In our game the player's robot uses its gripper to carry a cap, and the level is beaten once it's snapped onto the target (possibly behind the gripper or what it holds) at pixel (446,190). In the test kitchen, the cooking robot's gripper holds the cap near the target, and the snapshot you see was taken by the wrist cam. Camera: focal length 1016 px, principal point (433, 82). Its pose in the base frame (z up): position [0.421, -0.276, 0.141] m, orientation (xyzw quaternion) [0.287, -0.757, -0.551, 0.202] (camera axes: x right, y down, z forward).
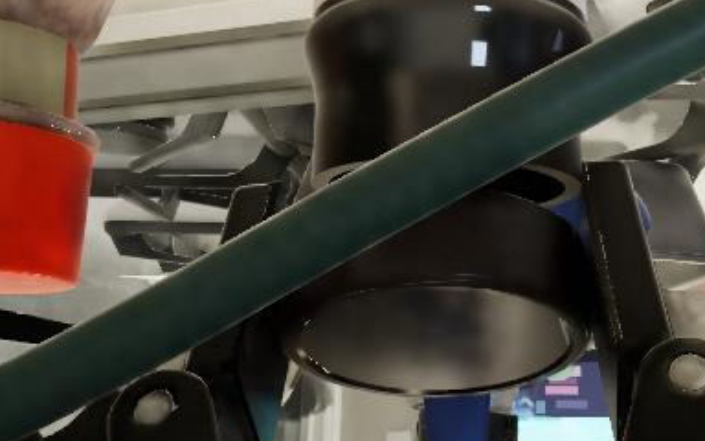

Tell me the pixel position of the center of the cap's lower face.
(434, 258)
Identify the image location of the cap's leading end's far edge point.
(435, 318)
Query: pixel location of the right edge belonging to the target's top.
(583, 191)
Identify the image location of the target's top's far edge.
(445, 215)
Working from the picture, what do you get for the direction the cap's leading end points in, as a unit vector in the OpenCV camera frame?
[-0.01, -0.81, 0.59]
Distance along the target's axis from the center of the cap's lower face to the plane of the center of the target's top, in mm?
9.3 mm
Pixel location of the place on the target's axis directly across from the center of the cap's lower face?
(446, 253)
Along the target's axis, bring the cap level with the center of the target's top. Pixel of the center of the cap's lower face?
(435, 198)
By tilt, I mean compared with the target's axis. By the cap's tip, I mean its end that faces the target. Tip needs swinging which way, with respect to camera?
Toward the camera.
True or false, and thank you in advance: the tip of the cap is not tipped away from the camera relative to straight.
False
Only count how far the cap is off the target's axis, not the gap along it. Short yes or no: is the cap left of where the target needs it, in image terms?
Yes
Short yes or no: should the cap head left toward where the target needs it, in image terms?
No
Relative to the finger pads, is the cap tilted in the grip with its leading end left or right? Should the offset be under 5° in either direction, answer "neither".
neither
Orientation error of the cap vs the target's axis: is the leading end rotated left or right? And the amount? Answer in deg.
1° left
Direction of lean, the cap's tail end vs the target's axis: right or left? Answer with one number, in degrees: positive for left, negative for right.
-1
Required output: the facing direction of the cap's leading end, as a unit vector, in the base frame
[-0.19, 0.24, -0.95]
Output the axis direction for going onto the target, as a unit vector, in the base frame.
[0.00, 0.00, -1.00]
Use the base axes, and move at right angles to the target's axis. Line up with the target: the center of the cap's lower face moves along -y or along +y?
-y
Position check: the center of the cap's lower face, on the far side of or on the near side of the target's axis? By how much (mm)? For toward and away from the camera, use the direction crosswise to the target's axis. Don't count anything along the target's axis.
6.0 mm to the far side
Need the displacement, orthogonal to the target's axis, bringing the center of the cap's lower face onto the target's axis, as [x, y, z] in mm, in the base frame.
[2.6, -5.6, 0.0]
